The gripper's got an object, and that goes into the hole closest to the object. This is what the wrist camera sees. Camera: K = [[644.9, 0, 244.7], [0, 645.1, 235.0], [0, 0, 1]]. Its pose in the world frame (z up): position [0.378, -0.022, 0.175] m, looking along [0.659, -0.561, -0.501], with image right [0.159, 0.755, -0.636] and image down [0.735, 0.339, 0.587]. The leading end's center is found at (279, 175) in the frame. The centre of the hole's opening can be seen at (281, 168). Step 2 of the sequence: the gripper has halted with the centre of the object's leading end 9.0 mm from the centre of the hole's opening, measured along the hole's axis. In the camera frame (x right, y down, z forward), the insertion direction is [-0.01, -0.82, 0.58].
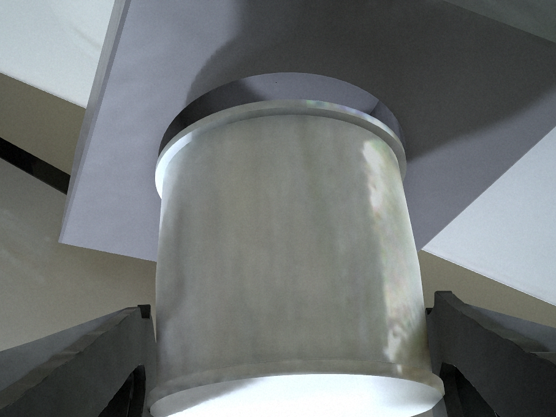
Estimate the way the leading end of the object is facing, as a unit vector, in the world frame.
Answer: [-0.38, -0.57, -0.73]
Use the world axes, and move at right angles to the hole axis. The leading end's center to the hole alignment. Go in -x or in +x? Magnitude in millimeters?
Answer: +x, 8.2 mm
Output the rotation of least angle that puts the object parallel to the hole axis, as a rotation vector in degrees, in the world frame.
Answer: [0, -7, 6]
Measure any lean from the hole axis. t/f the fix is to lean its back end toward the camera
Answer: true
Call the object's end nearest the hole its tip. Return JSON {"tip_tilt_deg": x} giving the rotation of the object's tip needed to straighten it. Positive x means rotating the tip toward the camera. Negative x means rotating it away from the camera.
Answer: {"tip_tilt_deg": -9}
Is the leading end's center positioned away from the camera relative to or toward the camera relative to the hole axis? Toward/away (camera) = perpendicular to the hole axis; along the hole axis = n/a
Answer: toward
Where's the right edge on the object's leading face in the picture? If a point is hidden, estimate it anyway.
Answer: (404, 166)
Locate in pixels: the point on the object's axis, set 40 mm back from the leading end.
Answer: (292, 376)
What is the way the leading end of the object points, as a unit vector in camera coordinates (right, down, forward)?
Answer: [-0.03, -0.90, 0.44]
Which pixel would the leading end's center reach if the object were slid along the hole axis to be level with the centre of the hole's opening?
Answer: (277, 141)
